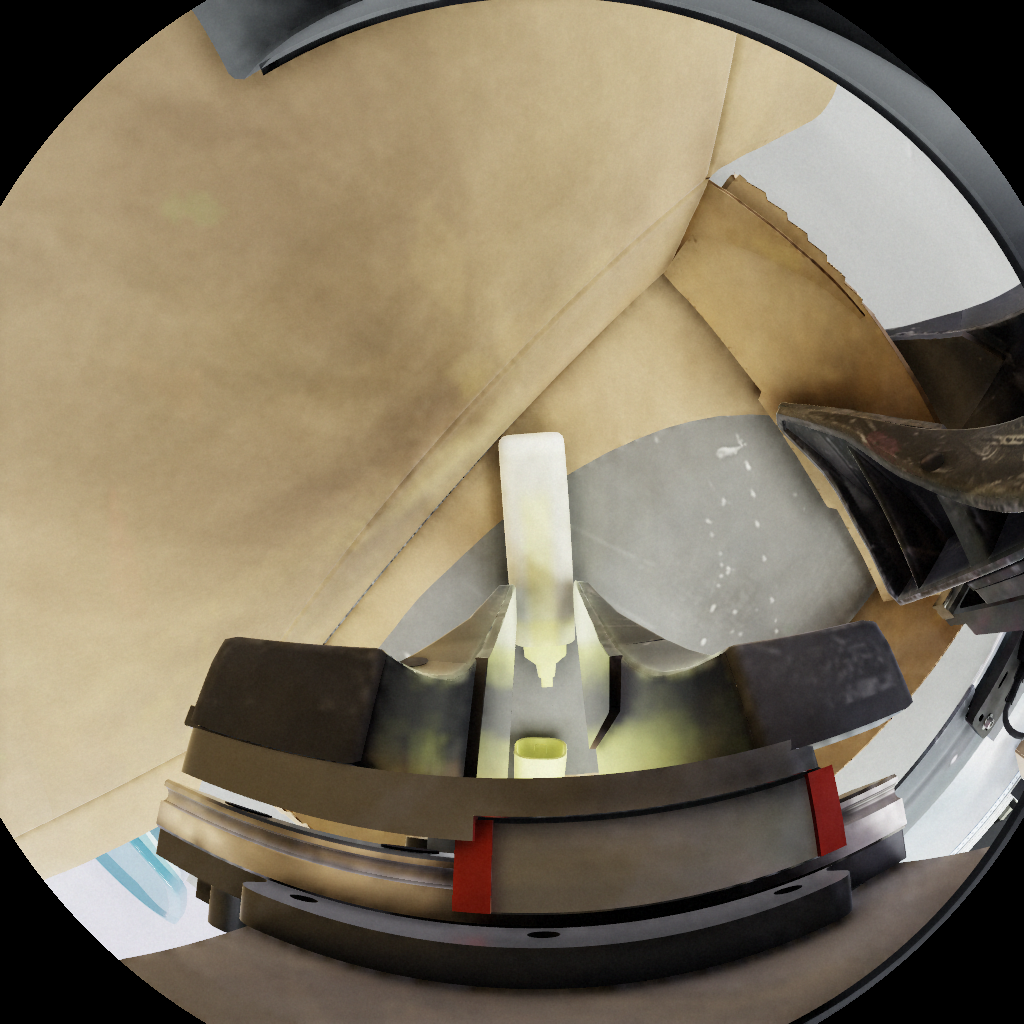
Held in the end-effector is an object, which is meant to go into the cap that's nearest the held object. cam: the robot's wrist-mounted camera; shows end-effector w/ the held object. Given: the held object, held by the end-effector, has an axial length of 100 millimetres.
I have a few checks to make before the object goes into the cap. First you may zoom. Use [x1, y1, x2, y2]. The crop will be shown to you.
[430, 570, 640, 780]
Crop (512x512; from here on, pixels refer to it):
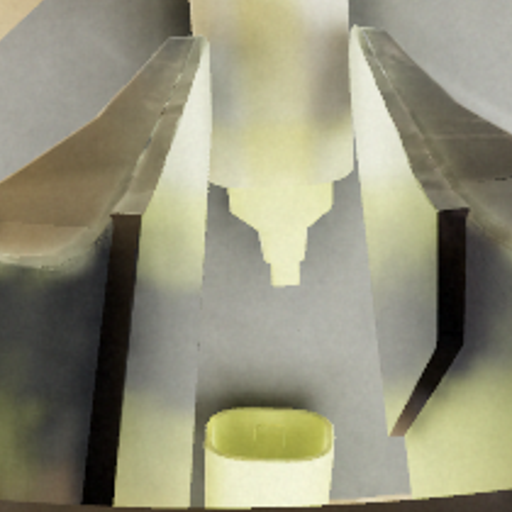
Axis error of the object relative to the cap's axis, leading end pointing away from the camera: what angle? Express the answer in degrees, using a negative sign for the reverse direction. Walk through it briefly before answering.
Leading end at [285, 283]
30 mm back along its center line: [276, 124]
If it were straight, that would be at [291, 123]
The difference has a component of 0.9 px nearer to the camera
At about 2.58 px/mm, that's 0.9 / 2.58 = 0.3 mm
Its back end leans asin(0.3 / 30) = 1° that way, so its leading end points further from the camera
So: +1
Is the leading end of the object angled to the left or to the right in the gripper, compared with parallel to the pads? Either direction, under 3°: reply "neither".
neither
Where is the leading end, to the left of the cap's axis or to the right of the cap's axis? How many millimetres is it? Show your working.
Leading end at [285, 283], cap at [269, 434]
Gap along the axis ≈ 34.8 mm
Pushed straight in, it lands at [278, 434]
Its miss has a component of 8.5 px to the right
Scale that way ≈ 5.46 px/mm
Offset = 8.5 / 5.46 = 1.6 mm
So: right, 1.6 mm
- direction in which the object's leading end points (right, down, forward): [0.08, 0.98, 0.16]
